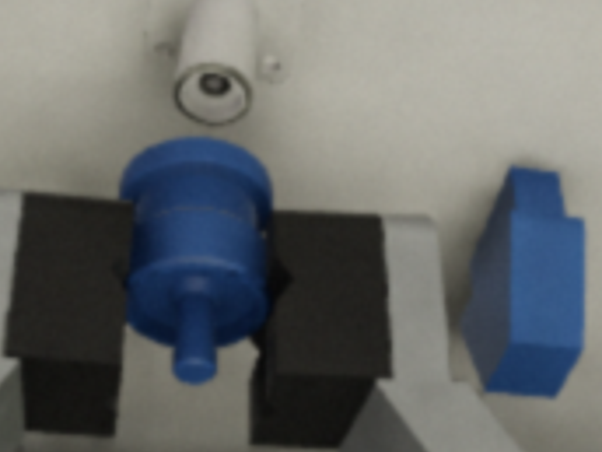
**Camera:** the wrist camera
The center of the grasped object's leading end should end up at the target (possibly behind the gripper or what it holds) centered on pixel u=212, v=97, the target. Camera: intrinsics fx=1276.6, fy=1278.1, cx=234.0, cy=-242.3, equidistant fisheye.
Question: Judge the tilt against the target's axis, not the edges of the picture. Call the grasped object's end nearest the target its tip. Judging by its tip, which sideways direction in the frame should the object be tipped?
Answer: Right

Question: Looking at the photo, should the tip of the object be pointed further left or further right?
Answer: It should be pointed further right.

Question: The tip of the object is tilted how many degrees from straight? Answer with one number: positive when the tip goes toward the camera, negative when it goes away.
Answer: +3°
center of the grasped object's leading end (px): x=195, y=186
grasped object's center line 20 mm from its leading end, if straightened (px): x=173, y=342
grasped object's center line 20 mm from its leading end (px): x=194, y=352
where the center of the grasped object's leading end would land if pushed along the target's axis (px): x=208, y=96
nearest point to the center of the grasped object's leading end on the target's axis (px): x=200, y=187
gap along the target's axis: 1.41 cm
